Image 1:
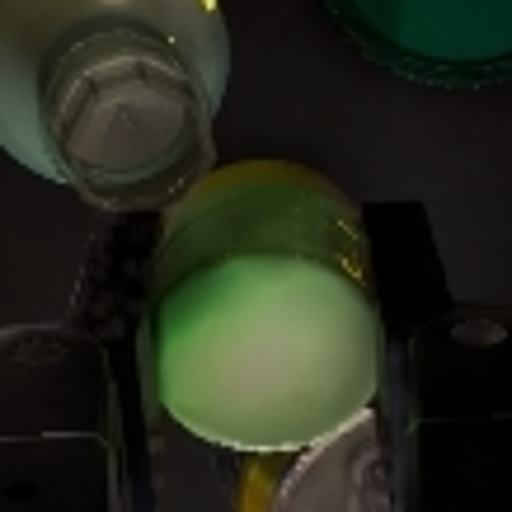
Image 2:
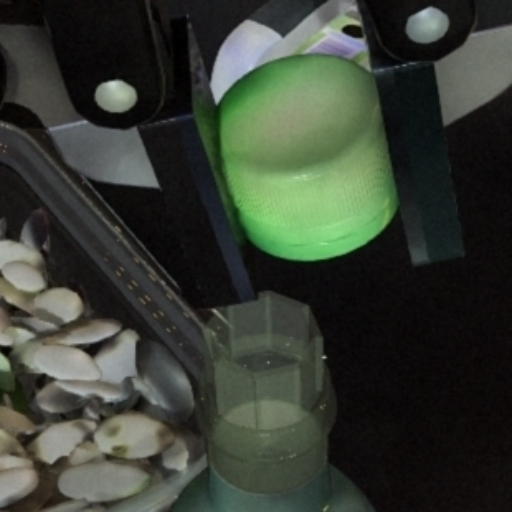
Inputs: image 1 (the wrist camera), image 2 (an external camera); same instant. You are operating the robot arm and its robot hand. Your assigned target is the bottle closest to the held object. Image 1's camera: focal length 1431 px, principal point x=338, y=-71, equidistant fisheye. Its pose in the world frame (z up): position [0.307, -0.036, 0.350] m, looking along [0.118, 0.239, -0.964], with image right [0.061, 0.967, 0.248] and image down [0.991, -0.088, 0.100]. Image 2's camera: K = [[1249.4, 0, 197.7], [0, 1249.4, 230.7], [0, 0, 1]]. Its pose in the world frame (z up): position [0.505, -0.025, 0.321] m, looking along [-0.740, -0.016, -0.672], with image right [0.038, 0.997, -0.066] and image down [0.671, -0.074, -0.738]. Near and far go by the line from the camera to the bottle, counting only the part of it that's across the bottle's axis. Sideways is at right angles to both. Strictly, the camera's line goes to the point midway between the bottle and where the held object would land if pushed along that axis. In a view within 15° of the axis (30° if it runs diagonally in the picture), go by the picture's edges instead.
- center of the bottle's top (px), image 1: x=141, y=152
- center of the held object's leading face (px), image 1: x=262, y=280
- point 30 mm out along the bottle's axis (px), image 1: x=171, y=217
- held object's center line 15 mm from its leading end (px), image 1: x=265, y=343
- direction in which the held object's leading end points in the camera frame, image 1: [-0.07, -0.21, 0.97]
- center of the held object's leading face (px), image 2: x=317, y=195
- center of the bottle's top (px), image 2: x=262, y=333
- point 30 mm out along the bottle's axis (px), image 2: x=256, y=202
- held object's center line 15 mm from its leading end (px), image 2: x=299, y=124
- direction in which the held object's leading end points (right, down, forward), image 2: [0.25, 0.64, 0.73]
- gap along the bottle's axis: 36.3 mm
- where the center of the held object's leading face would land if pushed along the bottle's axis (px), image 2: x=318, y=359
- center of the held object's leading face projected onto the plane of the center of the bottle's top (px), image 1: x=210, y=192

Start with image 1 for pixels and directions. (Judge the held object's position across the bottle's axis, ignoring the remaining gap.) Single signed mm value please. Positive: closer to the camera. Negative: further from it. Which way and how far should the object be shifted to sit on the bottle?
9.6

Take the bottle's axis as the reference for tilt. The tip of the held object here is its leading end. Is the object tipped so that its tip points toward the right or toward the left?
Its tip points toward the right.

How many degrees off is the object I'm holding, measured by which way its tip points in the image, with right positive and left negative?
12°

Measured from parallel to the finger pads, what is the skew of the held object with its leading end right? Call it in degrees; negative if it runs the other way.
-1

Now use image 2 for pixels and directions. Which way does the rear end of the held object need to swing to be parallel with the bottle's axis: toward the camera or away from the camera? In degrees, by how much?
away, 7°

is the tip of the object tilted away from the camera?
yes

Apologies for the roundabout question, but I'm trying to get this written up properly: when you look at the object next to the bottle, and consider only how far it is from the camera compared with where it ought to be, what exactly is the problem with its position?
It's too close to the camera

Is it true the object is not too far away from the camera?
Yes
